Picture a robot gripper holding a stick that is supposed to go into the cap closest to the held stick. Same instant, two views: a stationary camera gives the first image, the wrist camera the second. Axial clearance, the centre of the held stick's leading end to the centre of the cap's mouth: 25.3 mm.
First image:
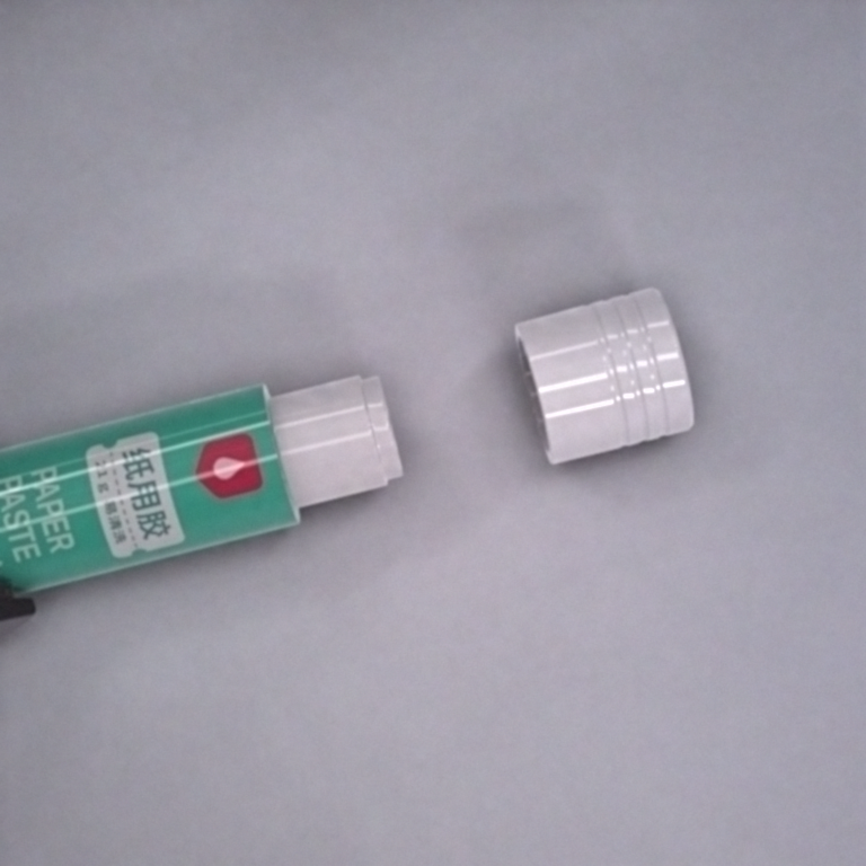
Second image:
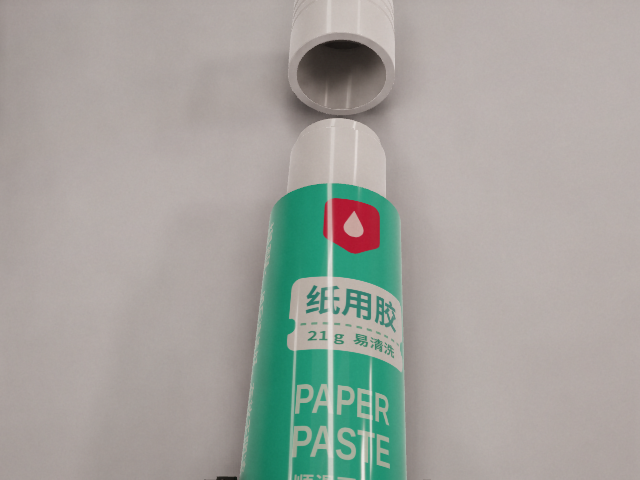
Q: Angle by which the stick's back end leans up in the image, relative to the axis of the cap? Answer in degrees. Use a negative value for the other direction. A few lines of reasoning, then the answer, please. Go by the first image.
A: Leading end at [390, 425]
50 mm back along its center line: [108, 497]
If it were straight, that would be at [108, 499]
The difference has a component of 2.0 px up in the image
At about 5.84 px/mm, that's 2.0 / 5.84 = 0.3 mm
Its back end leans asin(0.3 / 50) = 0° that way
Answer: 0
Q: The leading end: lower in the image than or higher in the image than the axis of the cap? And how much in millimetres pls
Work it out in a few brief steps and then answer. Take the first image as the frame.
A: Leading end at [390, 425], cap at [533, 394]
Gap along the axis ≈ 25.3 mm
Pushed straight in, it lands at [533, 388]
Its miss has a component of 5.4 px up in the image
Scale that way ≈ 5.8 px/mm
Offset = 5.4 / 5.8 = 0.9 mm
Answer: 0.9 mm higher
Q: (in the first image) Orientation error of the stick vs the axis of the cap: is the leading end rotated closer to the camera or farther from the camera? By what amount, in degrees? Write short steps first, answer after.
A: Leading end at [390, 425]
50 mm back along its center line: [108, 497]
If it were straight, that would be at [108, 499]
The difference has a component of 0.6 px farther from the camera
At about 0.77 px/mm, that's 0.6 / 0.77 = 0.8 mm
Its back end leans asin(0.8 / 50) = 1° that way, so its leading end points closer to the camera
Answer: 1° closer
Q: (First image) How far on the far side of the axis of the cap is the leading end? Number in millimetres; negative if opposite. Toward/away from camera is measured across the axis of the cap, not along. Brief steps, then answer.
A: The first image: leading end at [390, 425], cap at [533, 394]
The second image: leading end at [338, 147], cap at [341, 76]
Let g be the gap along the axis, d the offset away from the first image's camera, and s the offset downward in the first image
s ≈ -0.9 mm
In the first image it looks 25.0 mm out along the axis: 1.0 g + 0.06 d = 25.0
In the second image it looks 14.3 mm out along the axis: 0.66 g + 0.73 d + 0.19 s = 14.3
Solving: g = 25.2 mm, d = -2.9 mm
Answer: -2.9
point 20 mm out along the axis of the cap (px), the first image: [421, 423]
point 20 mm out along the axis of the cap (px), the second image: [339, 139]
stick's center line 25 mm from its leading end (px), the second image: [333, 249]
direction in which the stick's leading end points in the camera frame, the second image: [0.05, -0.83, 0.55]
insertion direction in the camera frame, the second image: [0.04, -0.83, 0.56]
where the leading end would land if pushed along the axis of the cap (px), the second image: [341, 65]
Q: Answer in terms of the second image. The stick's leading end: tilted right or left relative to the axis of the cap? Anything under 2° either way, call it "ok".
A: ok
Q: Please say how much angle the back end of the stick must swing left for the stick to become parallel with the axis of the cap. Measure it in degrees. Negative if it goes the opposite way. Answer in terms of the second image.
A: -1
